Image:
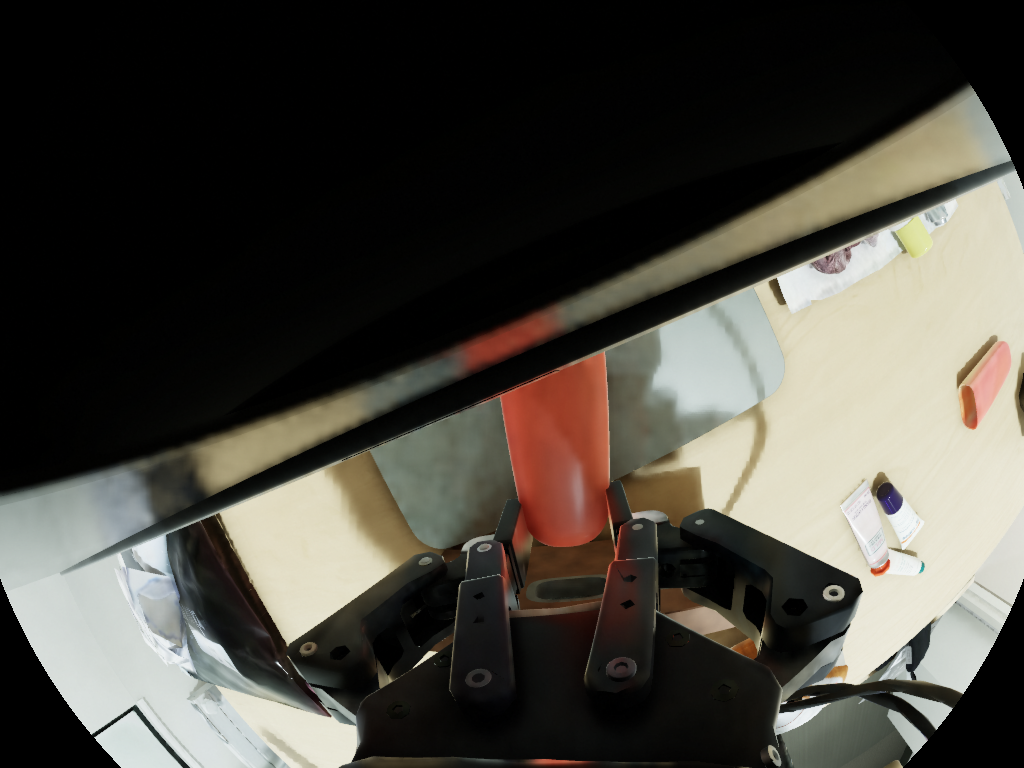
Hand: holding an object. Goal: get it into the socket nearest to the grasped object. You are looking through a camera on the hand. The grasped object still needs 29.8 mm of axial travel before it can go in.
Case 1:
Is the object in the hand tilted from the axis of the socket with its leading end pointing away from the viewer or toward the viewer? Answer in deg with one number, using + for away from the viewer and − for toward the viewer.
+3
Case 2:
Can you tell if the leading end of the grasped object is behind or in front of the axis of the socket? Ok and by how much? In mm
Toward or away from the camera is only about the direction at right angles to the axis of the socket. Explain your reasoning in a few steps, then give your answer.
Leading end at [568, 542], socket at [572, 588]
Gap along the axis ≈ 29.8 mm
Pushed straight in, it lands at [573, 597]
Its miss has a component of 9.7 px toward the viewer
Scale that way ≈ 1.15 px/mm
Offset = 9.7 / 1.15 = 8.4 mm
Final answer: 8.4 mm in front
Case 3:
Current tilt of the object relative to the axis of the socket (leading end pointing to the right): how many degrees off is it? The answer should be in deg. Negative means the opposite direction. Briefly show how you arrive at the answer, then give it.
Leading end at [568, 542]
50 mm back along its center line: [558, 432]
If it were straight, that would be at [556, 430]
The difference has a component of 2.1 px to the right
At about 2.52 px/mm, that's 2.1 / 2.52 = 0.8 mm
Its rear end leans asin(0.8 / 50) = 1° that way, so its leading end points to the left
Final answer: -1
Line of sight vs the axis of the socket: 56°
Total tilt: 4°
